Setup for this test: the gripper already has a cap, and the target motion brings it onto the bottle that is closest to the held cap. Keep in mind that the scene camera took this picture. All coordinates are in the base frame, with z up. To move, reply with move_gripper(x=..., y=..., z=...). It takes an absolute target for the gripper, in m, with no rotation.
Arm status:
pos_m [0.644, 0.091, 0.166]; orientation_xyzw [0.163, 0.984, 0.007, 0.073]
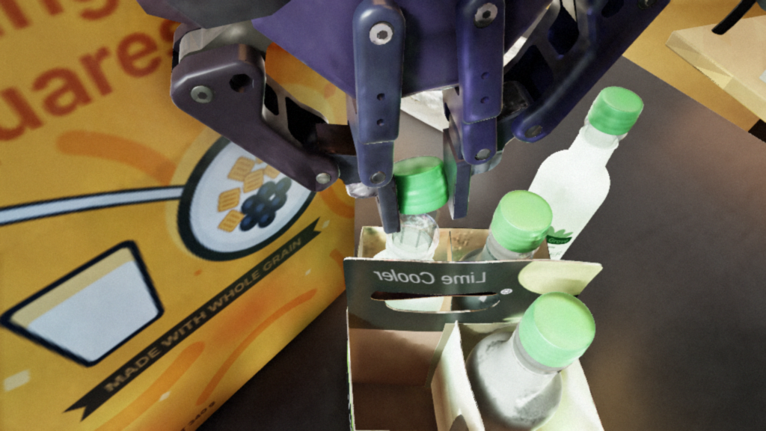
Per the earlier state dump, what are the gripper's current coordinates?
[0.644, 0.091, 0.166]
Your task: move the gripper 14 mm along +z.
move_gripper(x=0.644, y=0.091, z=0.180)
